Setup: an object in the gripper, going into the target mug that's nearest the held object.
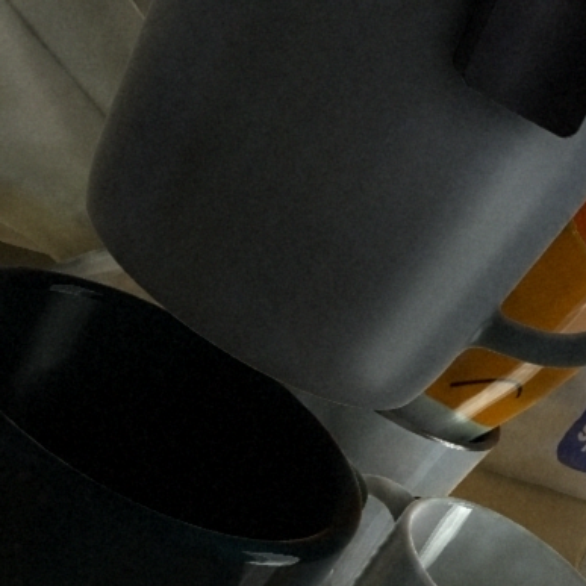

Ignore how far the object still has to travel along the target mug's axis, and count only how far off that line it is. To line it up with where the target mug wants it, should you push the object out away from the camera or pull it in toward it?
Pull in

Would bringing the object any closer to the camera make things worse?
No

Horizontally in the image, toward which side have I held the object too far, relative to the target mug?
The right.

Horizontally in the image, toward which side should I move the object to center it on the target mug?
The left.

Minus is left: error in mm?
4.9 mm
